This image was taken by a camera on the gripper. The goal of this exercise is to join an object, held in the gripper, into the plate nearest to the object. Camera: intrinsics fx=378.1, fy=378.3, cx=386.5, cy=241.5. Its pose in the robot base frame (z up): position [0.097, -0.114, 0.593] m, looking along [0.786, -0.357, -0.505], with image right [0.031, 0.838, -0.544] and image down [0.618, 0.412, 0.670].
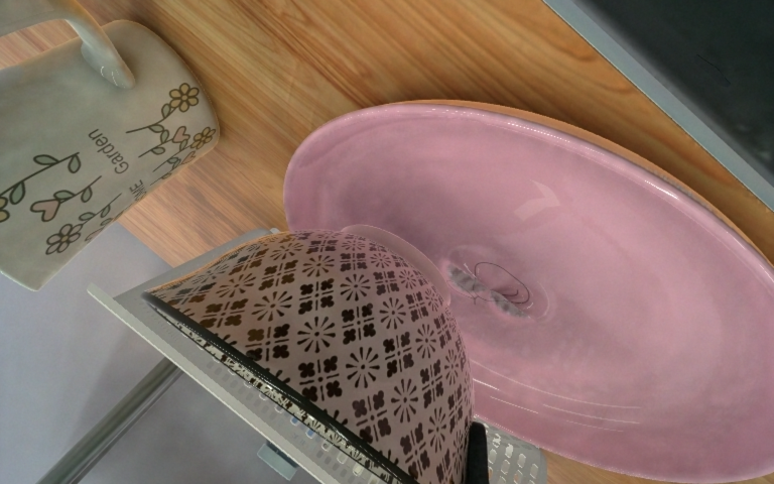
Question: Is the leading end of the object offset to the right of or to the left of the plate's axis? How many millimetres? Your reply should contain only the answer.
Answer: Left, 38.5 mm
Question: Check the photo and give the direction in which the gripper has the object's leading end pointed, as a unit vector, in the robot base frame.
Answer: [-0.05, -0.03, -1.00]
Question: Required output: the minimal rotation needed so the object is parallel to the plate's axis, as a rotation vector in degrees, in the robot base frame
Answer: [1, -3, 0]
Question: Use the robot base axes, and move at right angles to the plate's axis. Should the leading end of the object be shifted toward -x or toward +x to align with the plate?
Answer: +x
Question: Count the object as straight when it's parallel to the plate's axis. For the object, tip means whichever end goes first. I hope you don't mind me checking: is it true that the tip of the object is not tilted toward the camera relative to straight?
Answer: No
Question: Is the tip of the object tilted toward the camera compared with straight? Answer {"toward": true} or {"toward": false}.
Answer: {"toward": true}
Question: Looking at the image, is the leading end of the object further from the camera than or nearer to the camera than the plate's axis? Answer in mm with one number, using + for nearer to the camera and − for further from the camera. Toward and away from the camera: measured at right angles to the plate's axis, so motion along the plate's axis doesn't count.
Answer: 14.6
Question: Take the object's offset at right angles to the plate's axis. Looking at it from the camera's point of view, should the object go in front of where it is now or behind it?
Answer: behind
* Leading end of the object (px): (392, 270)
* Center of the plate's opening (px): (468, 330)
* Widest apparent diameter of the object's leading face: 130 px
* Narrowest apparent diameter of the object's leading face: 57 px
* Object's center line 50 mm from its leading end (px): (316, 380)
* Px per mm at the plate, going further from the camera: 1.1
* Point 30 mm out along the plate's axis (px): (433, 392)
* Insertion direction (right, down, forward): [0.54, -0.67, 0.51]
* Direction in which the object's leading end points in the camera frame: [0.52, -0.71, 0.47]
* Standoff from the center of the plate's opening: 3.7 mm
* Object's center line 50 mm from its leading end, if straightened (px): (312, 376)
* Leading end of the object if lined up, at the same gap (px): (464, 337)
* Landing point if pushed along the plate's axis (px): (397, 263)
